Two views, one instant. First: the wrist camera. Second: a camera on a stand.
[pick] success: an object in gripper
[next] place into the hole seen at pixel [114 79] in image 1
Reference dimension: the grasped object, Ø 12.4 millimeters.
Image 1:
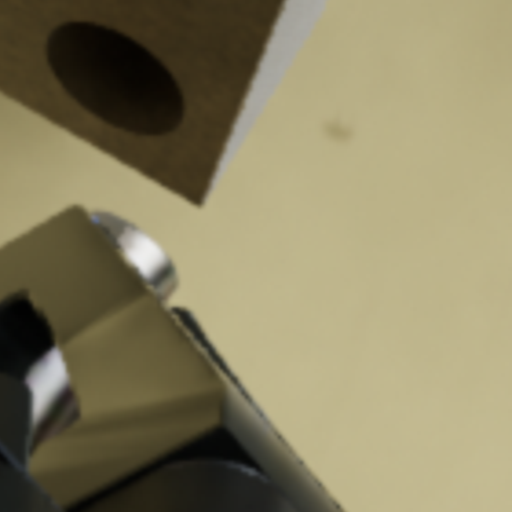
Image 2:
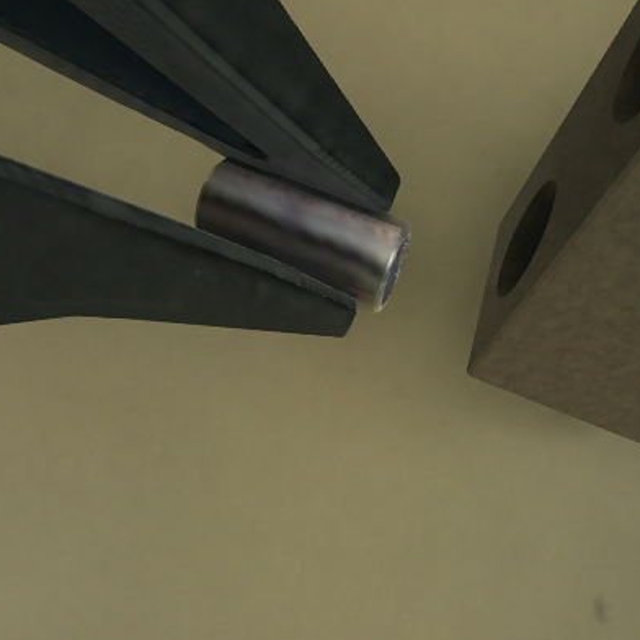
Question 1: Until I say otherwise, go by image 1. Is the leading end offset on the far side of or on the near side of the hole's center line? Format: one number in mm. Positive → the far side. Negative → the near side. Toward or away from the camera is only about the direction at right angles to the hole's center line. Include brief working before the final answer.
Image 1: leading end at (131, 248), hole at (114, 79)
Image 2: leading end at (396, 269), hole at (524, 239)
Let g be the gap along the axis, d the offset away from image 1's camera, and s the offset to the right in image 1
s ≈ 11.3 mm
In image 1 it looks 13.4 mm out along the axis: 0.85 g + 0.53 d - 0.02 s = 13.4
In image 2 it looks 9.6 mm across the axis (down is positive): 0.67 d + 0.74 s = 9.6
Solving: g = 14.9 mm, d = 1.8 mm
Answer: +1.8
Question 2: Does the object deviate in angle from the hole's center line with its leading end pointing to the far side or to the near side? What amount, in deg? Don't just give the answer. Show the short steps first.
Leading end at (131, 248)
10 mm back along its center line: (76, 321)
If it were straight, that would be at (85, 321)
The difference has a component of 5.9 px to the far side
At about 4.39 px/mm, that's 5.9 / 4.39 = 1.3 mm
Its back end leans asin(1.3 / 10) = 7° that way, so its leading end points to the near side
Answer: Near side, 7°
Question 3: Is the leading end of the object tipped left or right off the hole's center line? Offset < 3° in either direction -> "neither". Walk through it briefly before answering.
Leading end at (131, 248)
10 mm back along its center line: (76, 321)
If it were straight, that would be at (85, 321)
The difference has a component of 7.3 px left
At about 9.95 px/mm, that's 7.3 / 9.95 = 0.7 mm
Its back end leans asin(0.7 / 10) = 4° that way, so its leading end points right
Answer: Right
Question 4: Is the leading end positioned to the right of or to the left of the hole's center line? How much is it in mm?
Right, 11.3 mm
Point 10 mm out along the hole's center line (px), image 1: (69, 145)
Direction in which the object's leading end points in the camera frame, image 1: [0.60, -0.67, 0.44]
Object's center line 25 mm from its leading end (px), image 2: (217, 200)
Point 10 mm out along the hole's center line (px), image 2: (457, 211)
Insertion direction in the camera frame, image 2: [0.93, 0.37, 0.09]
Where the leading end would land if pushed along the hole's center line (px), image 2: (502, 312)
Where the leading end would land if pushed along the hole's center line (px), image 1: (197, 145)
